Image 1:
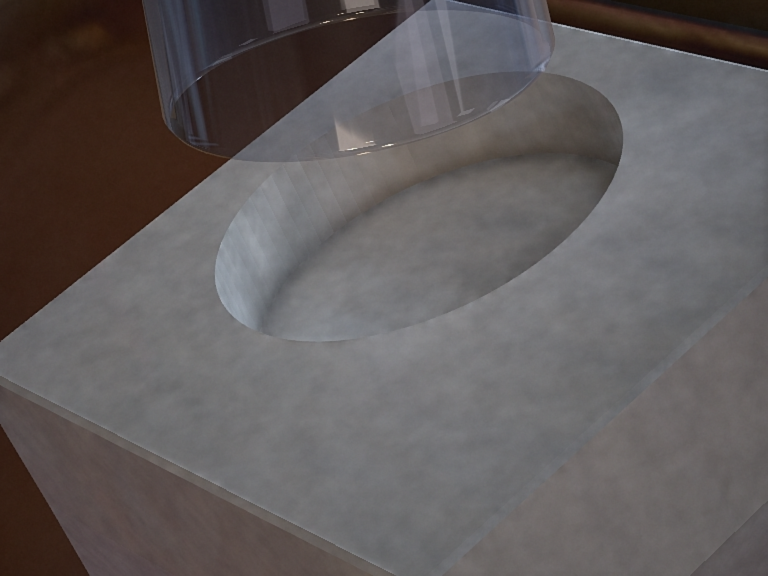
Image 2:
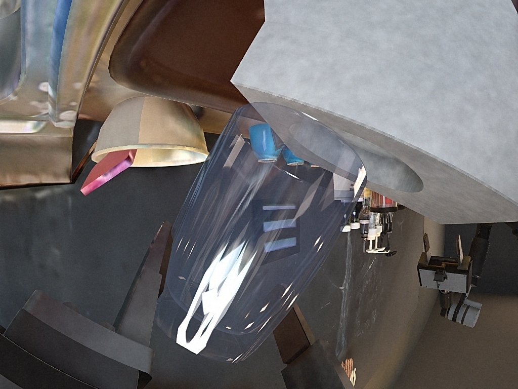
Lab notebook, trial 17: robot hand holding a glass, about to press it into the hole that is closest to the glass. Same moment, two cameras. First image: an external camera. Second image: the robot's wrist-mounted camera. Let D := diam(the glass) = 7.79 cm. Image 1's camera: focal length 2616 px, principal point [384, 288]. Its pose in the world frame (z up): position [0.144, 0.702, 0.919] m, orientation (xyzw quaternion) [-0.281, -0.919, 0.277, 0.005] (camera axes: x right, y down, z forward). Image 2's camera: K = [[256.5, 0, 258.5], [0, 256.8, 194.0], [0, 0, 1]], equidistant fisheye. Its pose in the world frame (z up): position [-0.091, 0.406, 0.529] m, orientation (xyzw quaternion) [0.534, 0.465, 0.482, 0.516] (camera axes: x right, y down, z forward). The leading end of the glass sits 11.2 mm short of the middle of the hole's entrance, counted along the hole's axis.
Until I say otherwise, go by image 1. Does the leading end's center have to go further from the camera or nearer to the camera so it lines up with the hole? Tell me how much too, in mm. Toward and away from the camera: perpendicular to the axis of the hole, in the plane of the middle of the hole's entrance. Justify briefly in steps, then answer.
Image 1: leading end at [359, 81], hole at [415, 199]
Image 2: leading end at [297, 152], hole at [355, 160]
Let g be the gap along the axis, d the offset away from image 1's camera, and s the offset to the right in image 1
s ≈ -0.3 mm
In image 1 it looks 25.5 mm out along the axis: 0.87 g + 0.5 d = 25.5
In image 2 it looks -29.2 mm across the axis (right is positive): -0.91 d + 0.4 s = -29.2
Solving: g = 10.9 mm, d = 32.0 mm
=> 32.0 mm nearer

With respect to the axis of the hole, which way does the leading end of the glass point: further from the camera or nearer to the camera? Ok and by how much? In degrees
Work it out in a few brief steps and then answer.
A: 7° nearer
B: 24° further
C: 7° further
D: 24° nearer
If it were straight, the glass would be seen about 63° from end-on
It's seen about 70° from end-on
Its back end leans 70 - 63 = 7° further from the camera, so its leading end points nearer to the camera
=> A

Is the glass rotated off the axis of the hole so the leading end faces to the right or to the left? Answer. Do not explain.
Left

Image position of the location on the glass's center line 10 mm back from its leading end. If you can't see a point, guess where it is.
[349, 34]

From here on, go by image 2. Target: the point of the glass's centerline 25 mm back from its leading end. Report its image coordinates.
[275, 192]

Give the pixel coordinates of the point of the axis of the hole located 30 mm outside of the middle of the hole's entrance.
[333, 209]

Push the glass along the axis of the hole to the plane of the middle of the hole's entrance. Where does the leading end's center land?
[306, 133]

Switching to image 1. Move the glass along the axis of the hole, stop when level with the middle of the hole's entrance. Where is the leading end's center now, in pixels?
[380, 127]

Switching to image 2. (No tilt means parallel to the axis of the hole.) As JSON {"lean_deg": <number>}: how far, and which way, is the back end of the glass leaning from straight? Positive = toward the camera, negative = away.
{"lean_deg": 14}

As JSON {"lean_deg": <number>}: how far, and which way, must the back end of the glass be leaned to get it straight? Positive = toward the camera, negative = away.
{"lean_deg": -14}
